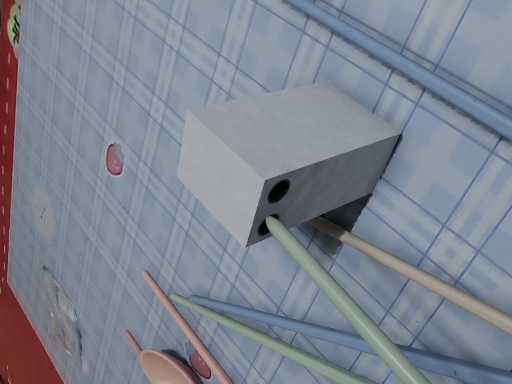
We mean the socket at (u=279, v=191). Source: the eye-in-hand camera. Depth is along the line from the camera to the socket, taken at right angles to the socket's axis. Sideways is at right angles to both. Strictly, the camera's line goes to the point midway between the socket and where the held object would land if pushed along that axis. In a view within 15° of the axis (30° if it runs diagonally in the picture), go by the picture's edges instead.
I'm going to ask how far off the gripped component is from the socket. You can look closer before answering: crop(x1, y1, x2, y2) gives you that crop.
crop(190, 160, 310, 280)
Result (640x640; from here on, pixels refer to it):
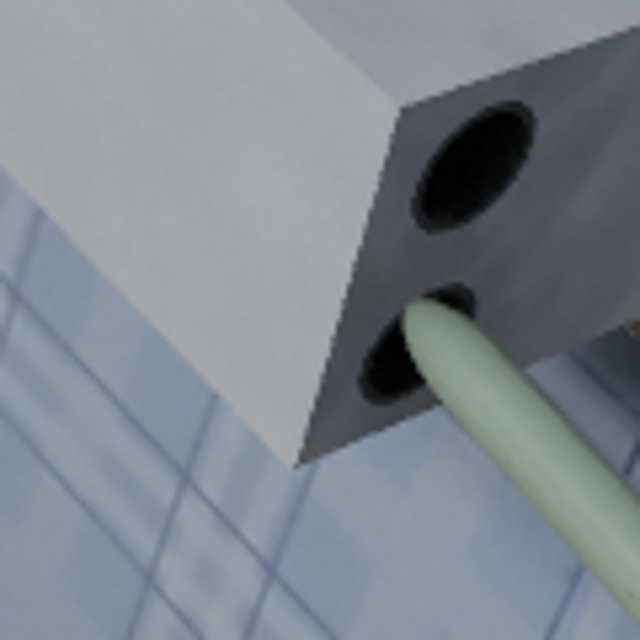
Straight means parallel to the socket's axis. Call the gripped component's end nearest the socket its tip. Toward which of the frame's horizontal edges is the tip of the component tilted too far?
Toward the top edge
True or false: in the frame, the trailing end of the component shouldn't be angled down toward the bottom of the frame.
True
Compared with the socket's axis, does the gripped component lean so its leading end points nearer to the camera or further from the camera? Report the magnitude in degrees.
Nearer, 3°
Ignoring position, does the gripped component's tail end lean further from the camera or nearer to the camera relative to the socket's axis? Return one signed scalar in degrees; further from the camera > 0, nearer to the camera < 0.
3
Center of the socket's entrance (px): (474, 167)
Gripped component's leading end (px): (409, 304)
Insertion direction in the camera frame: [-0.62, -0.59, 0.52]
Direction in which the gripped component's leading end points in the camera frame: [-0.59, -0.65, 0.48]
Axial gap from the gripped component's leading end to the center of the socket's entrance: 1.5 mm
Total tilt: 4°
